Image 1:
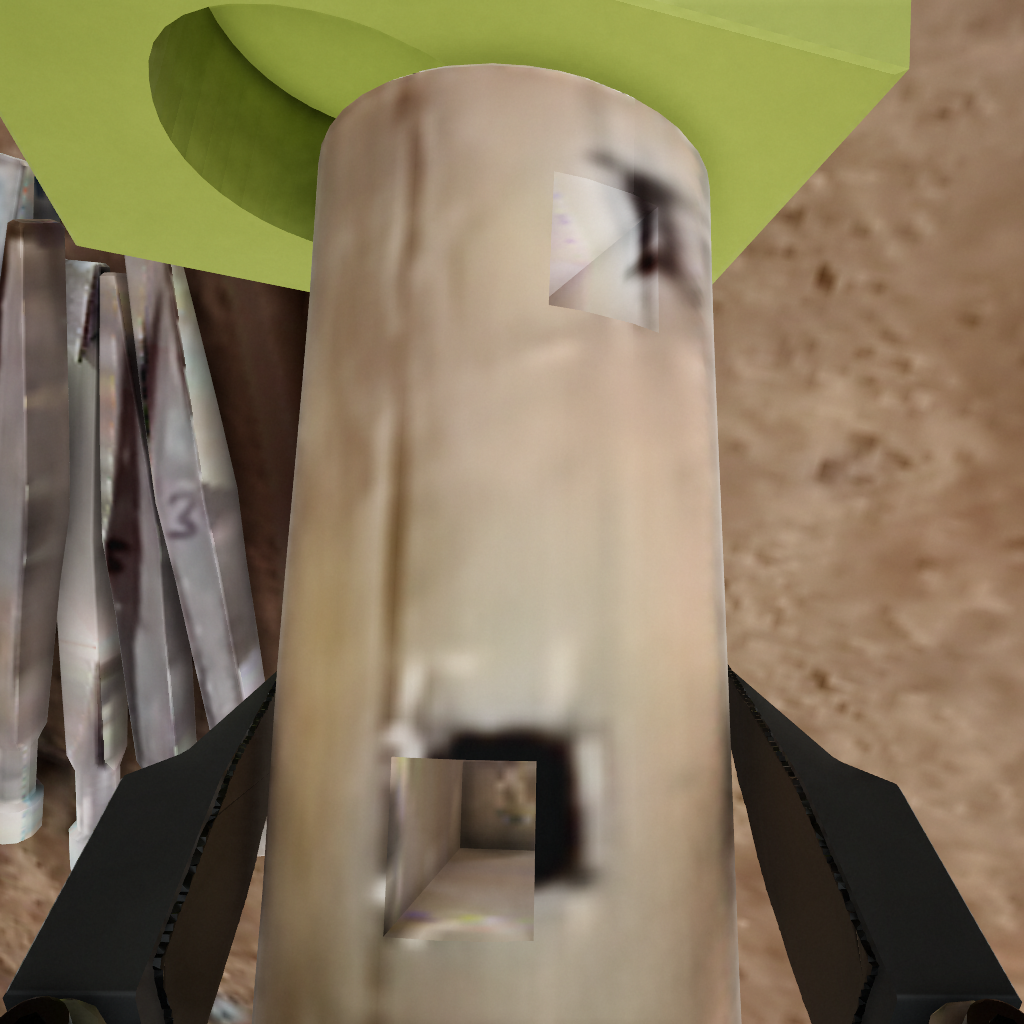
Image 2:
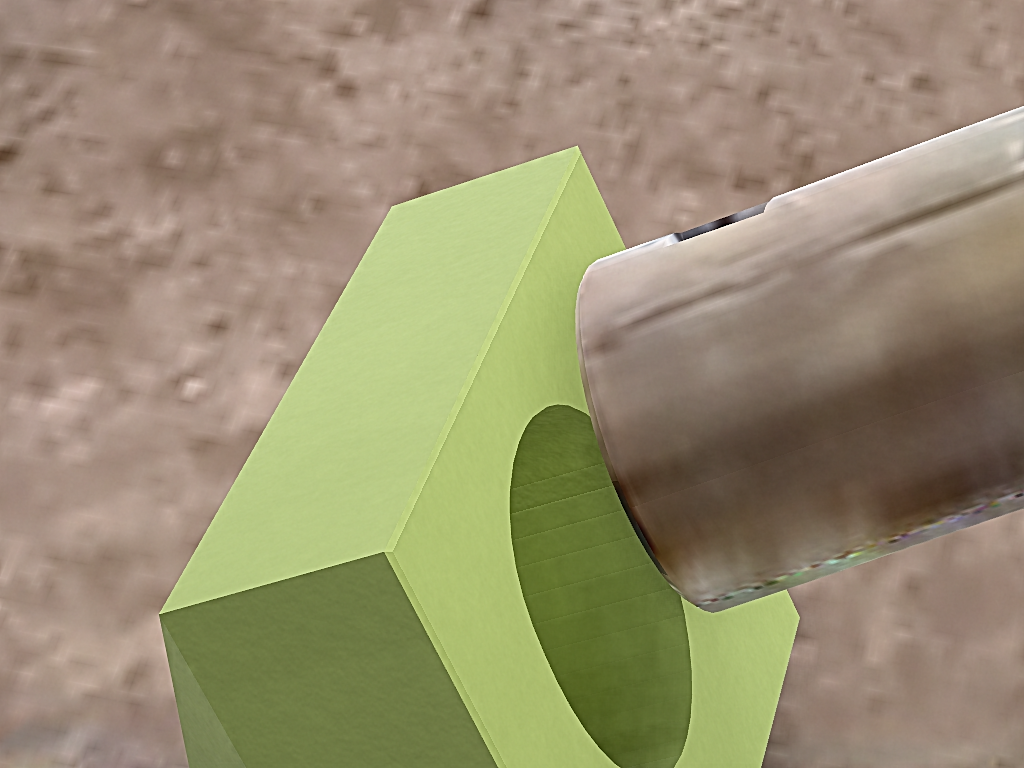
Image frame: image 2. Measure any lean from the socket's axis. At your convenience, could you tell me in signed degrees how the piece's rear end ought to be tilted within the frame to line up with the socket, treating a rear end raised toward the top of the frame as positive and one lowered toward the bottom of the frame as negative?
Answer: -3.0°

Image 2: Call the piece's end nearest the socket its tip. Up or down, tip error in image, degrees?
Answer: Down 3.0°

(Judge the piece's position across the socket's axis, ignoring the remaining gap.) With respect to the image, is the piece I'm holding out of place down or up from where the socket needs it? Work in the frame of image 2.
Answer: up

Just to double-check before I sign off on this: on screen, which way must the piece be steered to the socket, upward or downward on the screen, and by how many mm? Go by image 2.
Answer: Downward, 22.7 mm

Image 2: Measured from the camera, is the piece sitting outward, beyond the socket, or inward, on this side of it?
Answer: Outward

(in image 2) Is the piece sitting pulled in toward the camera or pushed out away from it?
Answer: Pushed out away from the camera, 20.5 mm.

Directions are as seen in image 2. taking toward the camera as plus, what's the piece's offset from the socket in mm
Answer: -20.5 mm

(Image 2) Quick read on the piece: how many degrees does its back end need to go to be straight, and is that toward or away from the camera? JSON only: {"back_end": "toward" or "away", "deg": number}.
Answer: {"back_end": "toward", "deg": 5.2}

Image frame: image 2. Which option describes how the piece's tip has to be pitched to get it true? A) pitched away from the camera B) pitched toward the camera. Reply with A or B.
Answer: A
